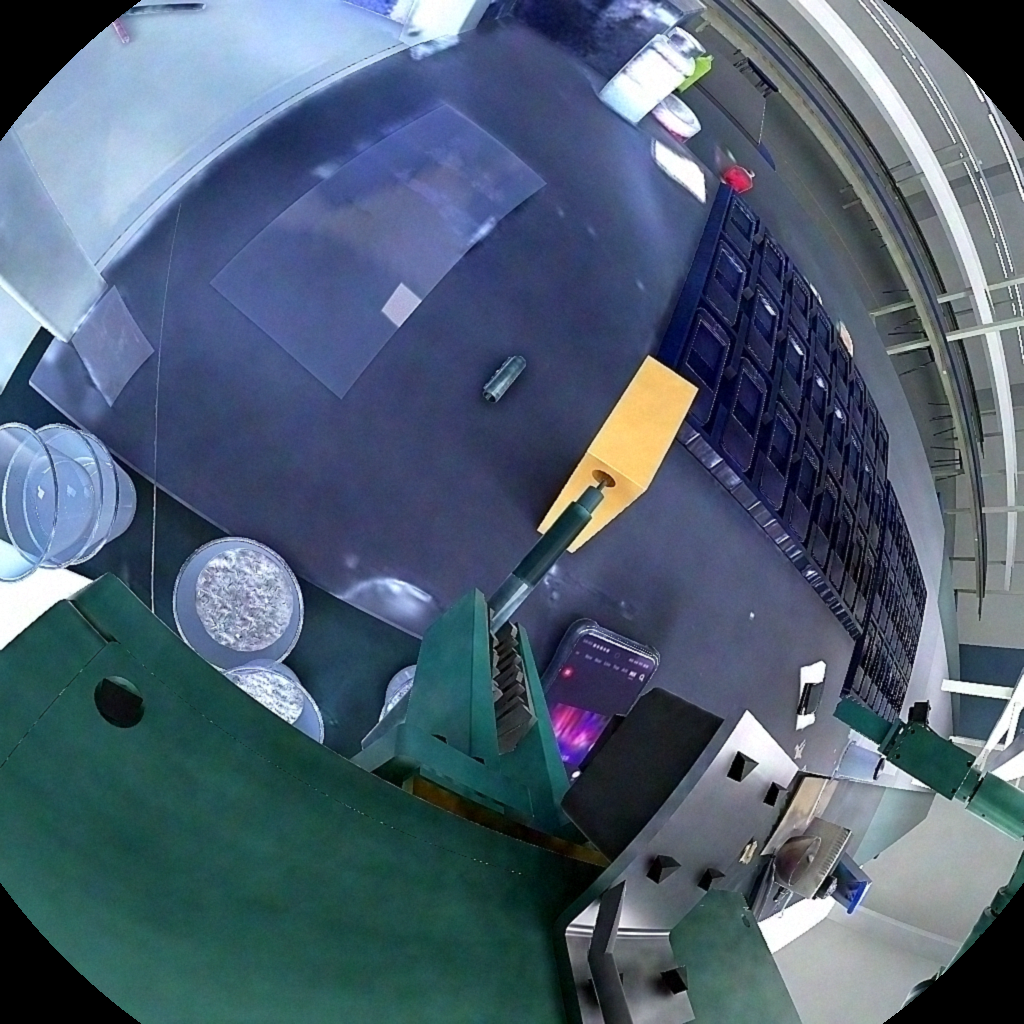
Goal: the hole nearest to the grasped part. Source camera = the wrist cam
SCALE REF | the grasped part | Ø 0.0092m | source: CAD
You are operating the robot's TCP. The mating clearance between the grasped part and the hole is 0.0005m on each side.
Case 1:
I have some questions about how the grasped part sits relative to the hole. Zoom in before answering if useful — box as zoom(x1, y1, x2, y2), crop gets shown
zoom(540, 410, 700, 570)
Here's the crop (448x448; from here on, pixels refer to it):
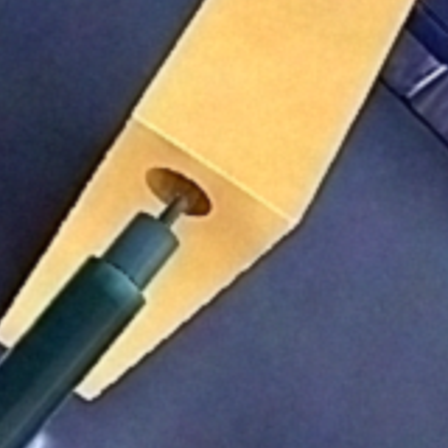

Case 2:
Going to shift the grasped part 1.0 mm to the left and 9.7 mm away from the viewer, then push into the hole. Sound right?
Not yet. Swing the grasped part's rear end 7° to the right and 7° toward the viewer, pivoting on its leading end. Then make that move, and guide it straight in.
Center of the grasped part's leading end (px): x=184, y=197
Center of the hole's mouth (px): x=178, y=192
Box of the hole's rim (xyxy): [145, 167, 211, 216]
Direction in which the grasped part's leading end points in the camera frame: [0.65, -0.74, 0.16]
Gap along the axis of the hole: 5.1 mm
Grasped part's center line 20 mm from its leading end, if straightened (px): x=105, y=326
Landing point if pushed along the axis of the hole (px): x=203, y=166
